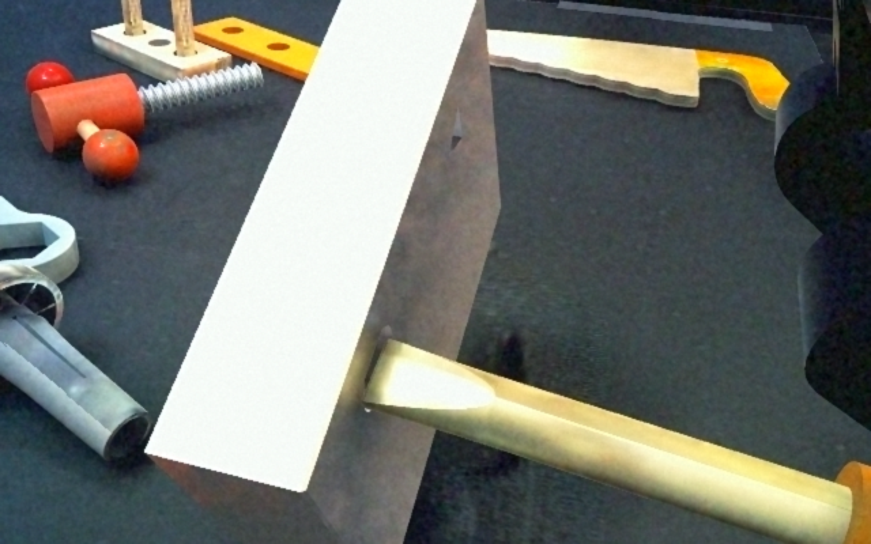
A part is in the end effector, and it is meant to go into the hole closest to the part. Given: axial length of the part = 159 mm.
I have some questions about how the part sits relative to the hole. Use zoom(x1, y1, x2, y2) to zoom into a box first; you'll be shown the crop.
zoom(240, 184, 600, 544)
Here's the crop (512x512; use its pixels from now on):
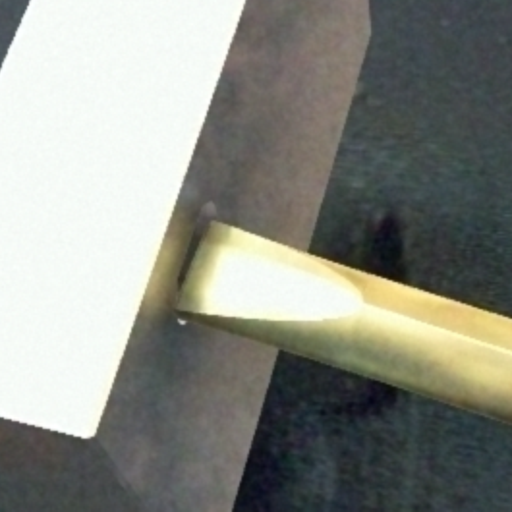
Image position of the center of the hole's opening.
[197, 262]
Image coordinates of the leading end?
[191, 267]
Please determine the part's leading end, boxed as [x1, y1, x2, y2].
[171, 216, 210, 319]
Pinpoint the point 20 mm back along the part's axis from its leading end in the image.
[353, 320]
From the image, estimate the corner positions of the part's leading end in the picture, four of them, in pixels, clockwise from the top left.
[209, 216], [210, 228], [173, 319], [171, 308]
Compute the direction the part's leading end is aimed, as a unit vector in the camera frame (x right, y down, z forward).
[-0.94, -0.29, 0.17]
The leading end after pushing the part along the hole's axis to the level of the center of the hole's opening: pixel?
[182, 266]
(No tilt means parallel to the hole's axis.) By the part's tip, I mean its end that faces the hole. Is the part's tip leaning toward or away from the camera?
It's leaning toward the camera.
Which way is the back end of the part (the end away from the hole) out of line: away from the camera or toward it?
Away from the camera
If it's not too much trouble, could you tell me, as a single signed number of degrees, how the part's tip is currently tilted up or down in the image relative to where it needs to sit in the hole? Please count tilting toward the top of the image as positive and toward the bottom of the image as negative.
+5°
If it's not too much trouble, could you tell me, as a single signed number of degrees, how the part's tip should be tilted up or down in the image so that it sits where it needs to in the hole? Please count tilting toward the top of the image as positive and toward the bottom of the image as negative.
-5°
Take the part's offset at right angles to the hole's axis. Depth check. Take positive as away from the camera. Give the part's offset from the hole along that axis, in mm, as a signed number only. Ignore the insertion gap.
-6.1
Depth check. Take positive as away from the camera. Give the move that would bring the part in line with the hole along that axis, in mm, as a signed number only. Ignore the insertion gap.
+6.1
